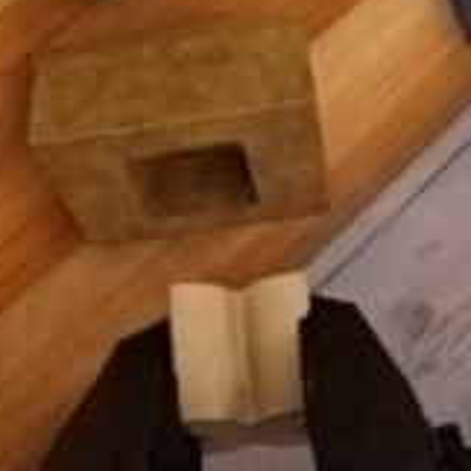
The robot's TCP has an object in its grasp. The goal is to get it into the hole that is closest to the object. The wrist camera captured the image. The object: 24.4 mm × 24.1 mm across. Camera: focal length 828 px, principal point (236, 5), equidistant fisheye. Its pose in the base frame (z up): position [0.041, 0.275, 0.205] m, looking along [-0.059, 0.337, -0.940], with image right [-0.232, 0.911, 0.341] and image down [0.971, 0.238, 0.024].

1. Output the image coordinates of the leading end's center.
(238, 306)

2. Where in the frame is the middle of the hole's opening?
(192, 183)

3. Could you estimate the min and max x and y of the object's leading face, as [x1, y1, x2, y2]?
[166, 270, 305, 335]

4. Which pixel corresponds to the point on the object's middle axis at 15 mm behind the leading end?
(246, 380)

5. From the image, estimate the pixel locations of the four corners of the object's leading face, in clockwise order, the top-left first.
(166, 284), (305, 270), (301, 323), (179, 335)

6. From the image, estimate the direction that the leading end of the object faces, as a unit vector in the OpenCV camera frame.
[-0.10, -0.70, 0.71]

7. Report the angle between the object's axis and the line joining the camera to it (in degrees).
66

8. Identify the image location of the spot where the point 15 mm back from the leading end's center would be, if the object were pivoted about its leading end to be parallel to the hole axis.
(245, 380)

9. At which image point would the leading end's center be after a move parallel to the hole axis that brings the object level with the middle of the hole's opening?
(226, 170)

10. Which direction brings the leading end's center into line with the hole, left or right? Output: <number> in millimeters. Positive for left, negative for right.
7

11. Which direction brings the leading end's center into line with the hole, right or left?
left

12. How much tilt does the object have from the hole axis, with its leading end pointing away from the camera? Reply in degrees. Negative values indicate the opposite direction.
0

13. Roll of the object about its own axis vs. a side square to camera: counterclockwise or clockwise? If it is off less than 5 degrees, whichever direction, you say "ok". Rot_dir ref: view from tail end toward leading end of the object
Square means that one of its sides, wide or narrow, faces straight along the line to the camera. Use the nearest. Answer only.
ok

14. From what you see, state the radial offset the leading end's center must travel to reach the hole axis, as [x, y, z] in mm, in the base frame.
[4.8, -4.8, -4.7]

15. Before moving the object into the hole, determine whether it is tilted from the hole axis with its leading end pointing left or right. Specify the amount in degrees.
1 degree left

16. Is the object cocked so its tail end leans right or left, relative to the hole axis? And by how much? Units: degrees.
1 degree right

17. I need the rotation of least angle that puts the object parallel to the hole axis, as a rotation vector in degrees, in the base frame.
[1, 0, -1]

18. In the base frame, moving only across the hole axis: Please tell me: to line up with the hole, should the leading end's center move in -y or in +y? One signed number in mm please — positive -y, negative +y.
5

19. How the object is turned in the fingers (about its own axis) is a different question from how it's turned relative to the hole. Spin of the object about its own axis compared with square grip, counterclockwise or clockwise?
clockwise

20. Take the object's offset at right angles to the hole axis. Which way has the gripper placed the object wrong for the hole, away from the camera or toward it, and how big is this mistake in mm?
Toward the camera, 4 mm.
